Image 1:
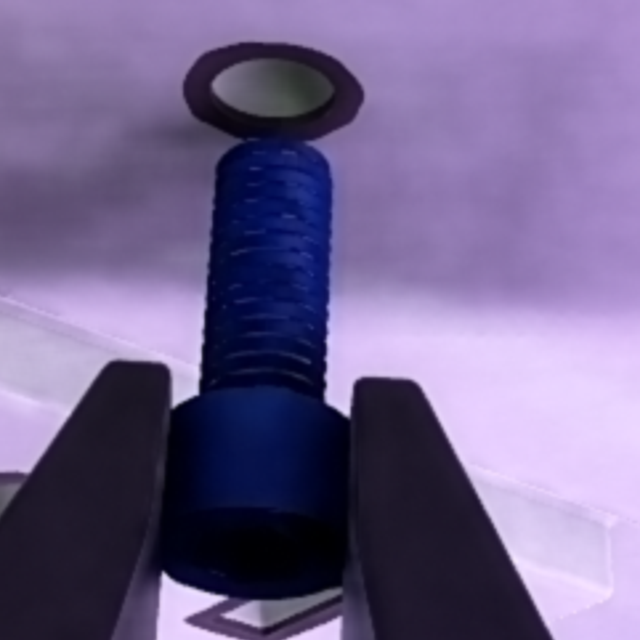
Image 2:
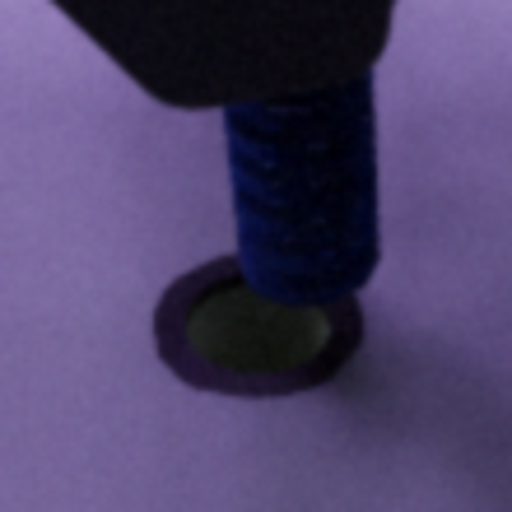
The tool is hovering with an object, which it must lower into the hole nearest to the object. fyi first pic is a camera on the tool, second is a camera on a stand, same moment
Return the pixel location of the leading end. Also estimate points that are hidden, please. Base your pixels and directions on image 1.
(274, 171)

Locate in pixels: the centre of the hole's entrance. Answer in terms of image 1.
(272, 94)

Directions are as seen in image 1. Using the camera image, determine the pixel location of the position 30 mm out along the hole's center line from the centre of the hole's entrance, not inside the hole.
(254, 509)

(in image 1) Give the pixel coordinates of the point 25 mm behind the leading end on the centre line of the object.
(255, 507)

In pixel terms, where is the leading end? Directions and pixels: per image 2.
(310, 261)

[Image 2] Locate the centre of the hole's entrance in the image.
(258, 322)

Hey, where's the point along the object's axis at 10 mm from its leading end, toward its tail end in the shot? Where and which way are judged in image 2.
(300, 126)

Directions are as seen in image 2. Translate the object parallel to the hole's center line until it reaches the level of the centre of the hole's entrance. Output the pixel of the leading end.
(309, 314)

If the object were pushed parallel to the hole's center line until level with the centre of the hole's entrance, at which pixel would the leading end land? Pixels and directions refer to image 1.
(276, 119)

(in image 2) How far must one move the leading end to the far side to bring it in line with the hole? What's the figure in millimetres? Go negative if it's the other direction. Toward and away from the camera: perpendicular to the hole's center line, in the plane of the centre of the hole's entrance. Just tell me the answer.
-0.8

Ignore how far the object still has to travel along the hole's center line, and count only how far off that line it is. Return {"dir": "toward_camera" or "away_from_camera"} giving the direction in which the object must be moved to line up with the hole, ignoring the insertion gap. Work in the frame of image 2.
{"dir": "toward_camera"}

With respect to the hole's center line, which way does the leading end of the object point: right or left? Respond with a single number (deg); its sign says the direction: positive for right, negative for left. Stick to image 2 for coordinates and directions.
3.7

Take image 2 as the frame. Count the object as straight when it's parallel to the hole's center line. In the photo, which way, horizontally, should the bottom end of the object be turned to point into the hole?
Left

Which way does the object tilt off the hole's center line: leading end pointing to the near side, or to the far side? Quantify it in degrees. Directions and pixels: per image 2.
Far side, 1.3 degrees

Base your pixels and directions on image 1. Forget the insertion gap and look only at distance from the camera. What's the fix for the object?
Move it toward the camera.

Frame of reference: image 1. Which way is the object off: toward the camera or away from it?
Away from the camera, 3.2 mm.
